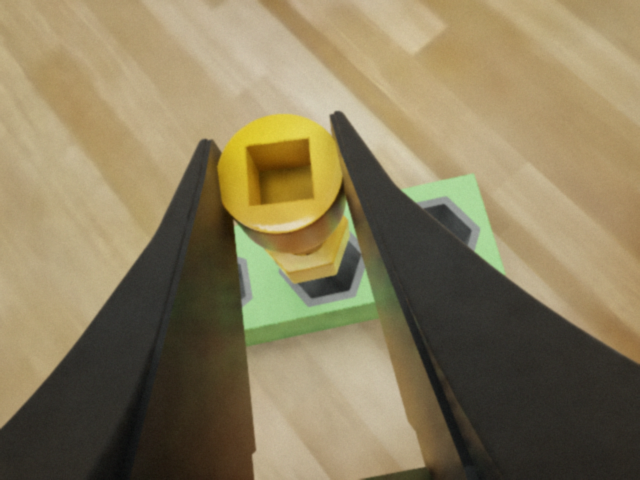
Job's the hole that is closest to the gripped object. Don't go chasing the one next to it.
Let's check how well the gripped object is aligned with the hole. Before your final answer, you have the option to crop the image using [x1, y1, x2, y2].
[180, 110, 420, 350]
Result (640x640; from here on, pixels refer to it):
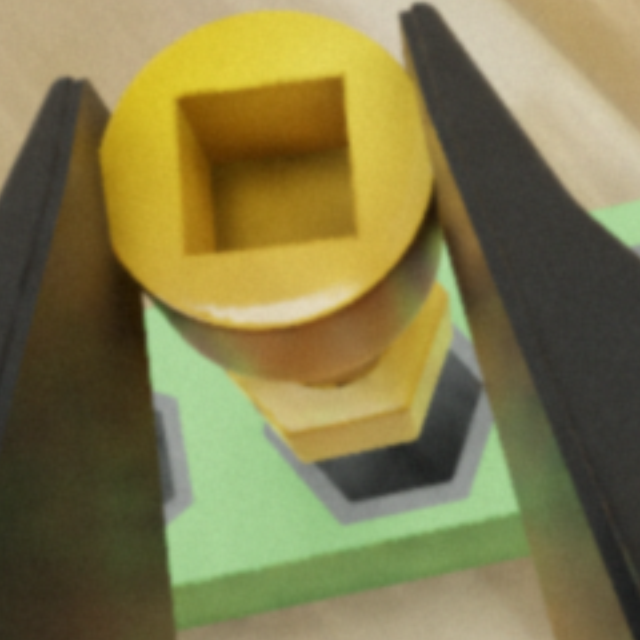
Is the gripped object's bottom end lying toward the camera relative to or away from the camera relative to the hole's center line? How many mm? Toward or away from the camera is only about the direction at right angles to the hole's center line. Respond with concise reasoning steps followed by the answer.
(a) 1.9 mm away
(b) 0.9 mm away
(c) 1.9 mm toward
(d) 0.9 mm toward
Bottom at (342, 358), hole at (383, 406)
Gap along the axis ≈ 35.5 mm
Pushed straight in, it lands at (368, 424)
Its miss has a component of 11.9 px toward the camera
Scale that way ≈ 6.37 px/mm
Offset = 11.9 / 6.37 = 1.9 mm
Final answer: c
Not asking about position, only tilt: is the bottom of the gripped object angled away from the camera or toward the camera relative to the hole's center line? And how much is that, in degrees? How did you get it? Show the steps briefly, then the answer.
If it were straight, the gripped object would be seen about 18° from end-on
It's seen about 15° from end-on
Its back end leans 18 - 15 = 3° toward the camera, so its bottom points away from the camera
Final answer: away, 3°
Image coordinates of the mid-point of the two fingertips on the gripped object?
(235, 65)
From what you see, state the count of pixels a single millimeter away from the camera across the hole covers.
6.3
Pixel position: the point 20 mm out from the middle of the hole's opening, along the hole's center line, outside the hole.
(371, 370)
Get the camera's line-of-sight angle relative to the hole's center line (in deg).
15°
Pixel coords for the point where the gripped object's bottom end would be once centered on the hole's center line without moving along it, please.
(360, 336)
